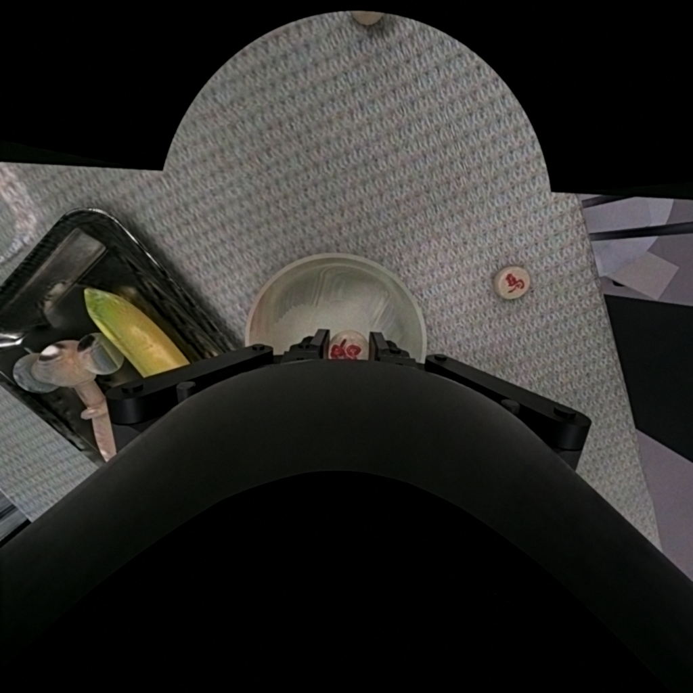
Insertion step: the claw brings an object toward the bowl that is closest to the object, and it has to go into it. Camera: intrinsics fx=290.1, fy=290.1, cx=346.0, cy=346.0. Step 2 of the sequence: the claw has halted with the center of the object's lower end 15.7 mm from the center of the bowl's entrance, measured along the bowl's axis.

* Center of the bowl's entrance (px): (335, 348)
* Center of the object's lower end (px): (348, 347)
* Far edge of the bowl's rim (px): (324, 423)
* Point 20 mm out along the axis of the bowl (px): (333, 357)
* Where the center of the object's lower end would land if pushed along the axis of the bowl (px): (349, 341)
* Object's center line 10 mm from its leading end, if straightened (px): (348, 353)
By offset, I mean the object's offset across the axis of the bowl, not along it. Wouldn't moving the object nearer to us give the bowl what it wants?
No
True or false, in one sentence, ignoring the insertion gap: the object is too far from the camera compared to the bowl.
False, it is not too far from the camera.
